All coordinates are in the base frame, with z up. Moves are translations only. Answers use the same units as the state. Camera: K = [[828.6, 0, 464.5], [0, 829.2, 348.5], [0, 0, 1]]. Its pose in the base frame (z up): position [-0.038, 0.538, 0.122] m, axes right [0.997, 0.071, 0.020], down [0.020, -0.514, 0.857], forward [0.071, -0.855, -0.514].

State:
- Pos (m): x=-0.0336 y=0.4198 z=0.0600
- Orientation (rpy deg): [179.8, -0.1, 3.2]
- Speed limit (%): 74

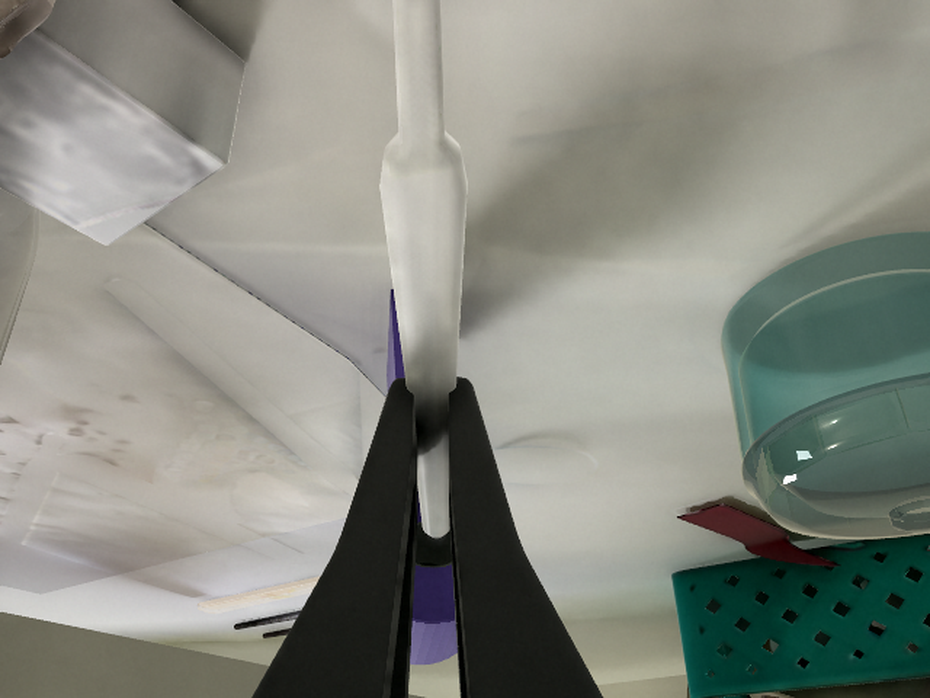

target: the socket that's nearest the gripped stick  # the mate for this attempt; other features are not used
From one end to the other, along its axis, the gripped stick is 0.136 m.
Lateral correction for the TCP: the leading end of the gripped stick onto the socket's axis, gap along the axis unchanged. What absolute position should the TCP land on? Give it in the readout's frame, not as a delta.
x=-0.0335 y=0.4198 z=0.0582
